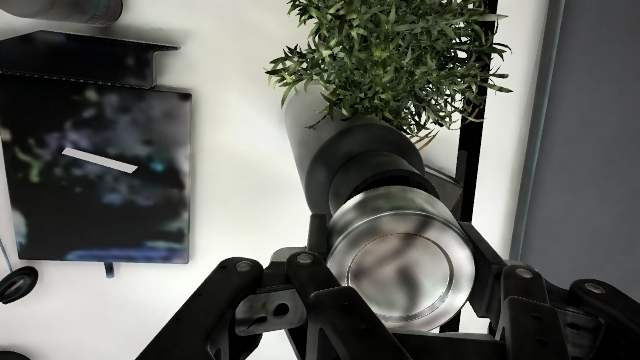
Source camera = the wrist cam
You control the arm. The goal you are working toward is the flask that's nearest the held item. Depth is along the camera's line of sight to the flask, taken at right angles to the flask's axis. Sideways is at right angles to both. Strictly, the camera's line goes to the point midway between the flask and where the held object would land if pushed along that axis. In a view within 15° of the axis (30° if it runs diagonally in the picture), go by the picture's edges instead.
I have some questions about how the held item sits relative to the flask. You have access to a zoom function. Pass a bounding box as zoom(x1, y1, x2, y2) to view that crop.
zoom(230, 90, 500, 360)
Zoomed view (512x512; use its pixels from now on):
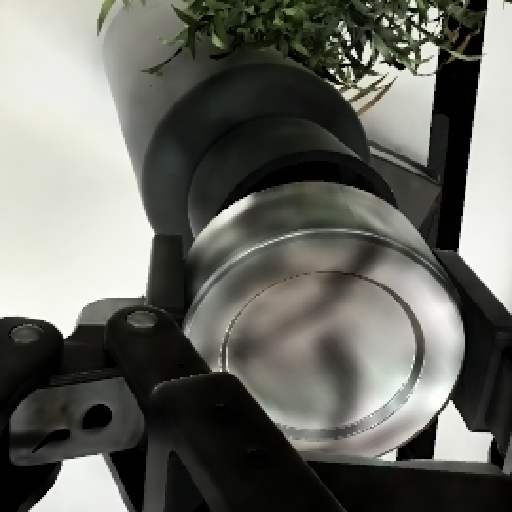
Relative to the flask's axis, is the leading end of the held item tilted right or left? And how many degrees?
right, 9°
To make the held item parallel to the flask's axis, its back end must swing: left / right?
right
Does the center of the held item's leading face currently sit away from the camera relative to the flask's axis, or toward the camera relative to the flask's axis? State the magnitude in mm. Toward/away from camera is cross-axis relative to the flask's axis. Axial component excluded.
away, 0.1 mm
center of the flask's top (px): (306, 245)
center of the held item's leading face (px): (304, 298)
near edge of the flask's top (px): (254, 168)
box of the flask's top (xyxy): [207, 150, 403, 331]
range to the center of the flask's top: 18.0 cm
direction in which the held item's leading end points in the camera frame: [0.02, -0.37, 0.93]
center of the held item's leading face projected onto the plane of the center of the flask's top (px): (281, 262)
